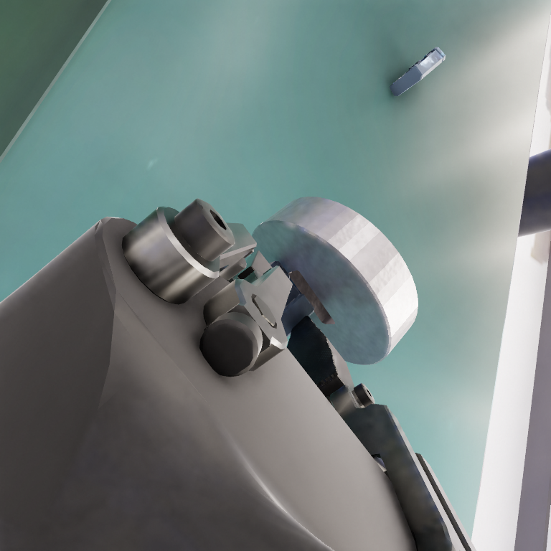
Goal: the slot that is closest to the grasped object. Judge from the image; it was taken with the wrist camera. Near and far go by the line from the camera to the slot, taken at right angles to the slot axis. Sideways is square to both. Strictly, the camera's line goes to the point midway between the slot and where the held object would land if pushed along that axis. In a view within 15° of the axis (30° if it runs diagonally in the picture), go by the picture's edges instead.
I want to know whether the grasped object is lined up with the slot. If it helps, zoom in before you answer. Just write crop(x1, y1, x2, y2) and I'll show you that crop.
crop(210, 210, 370, 370)
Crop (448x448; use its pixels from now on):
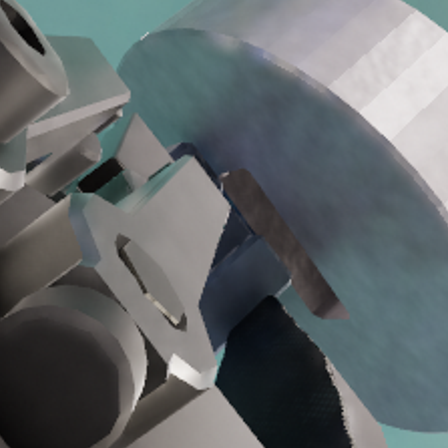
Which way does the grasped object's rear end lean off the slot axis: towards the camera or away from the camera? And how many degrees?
Away, 7 degrees
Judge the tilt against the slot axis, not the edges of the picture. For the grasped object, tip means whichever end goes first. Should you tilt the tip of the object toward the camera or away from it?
away
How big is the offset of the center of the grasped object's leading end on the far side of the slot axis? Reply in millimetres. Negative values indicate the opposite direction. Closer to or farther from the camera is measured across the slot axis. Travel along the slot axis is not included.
2.7
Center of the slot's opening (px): (282, 246)
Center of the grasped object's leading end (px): (233, 210)
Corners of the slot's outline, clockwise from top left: (214, 176), (246, 167), (352, 318), (315, 318)
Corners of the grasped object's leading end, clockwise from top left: (169, 143), (190, 136), (298, 279), (272, 278)
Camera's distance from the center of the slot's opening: 16.4 cm
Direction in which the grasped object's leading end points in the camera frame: [0.72, -0.62, 0.31]
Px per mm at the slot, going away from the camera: 2.8
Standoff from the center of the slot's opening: 0.9 mm
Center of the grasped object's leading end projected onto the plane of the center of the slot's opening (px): (236, 207)
